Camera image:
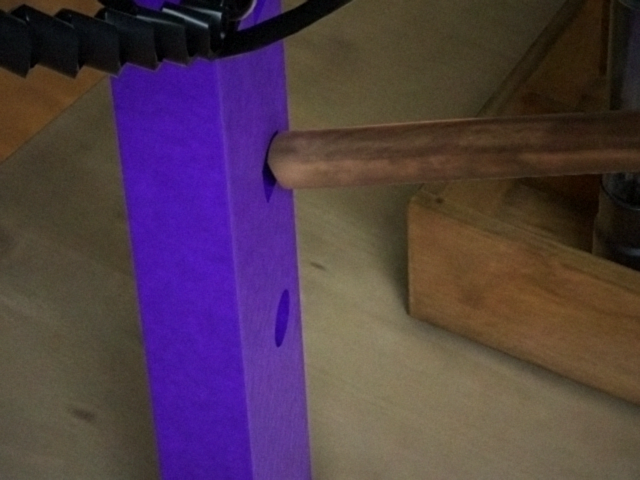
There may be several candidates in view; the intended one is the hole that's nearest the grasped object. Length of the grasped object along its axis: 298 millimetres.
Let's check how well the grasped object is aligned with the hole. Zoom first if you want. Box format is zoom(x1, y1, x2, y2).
zoom(160, 10, 380, 230)
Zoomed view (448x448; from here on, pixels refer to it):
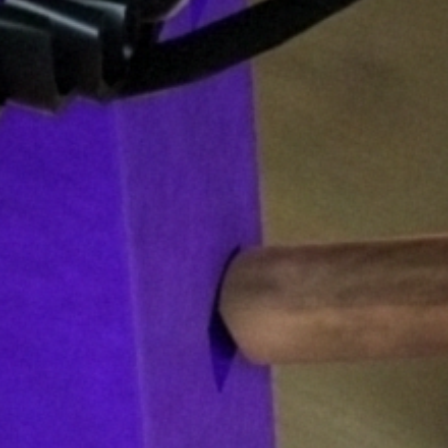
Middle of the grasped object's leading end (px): [242, 306]
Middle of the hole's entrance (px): [226, 318]
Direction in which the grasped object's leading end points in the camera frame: [-0.89, 0.02, 0.45]
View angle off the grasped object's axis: 62°
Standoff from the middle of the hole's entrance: 2.0 mm
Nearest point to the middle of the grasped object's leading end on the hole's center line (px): [241, 320]
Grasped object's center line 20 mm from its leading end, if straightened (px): [392, 326]
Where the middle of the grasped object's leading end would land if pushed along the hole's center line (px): [228, 304]
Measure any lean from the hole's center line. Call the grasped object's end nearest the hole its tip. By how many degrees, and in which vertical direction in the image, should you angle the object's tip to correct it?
9° up
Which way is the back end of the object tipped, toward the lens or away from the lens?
Toward the lens
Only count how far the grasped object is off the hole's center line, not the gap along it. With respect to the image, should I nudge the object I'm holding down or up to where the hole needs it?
down
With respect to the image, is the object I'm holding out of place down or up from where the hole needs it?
up
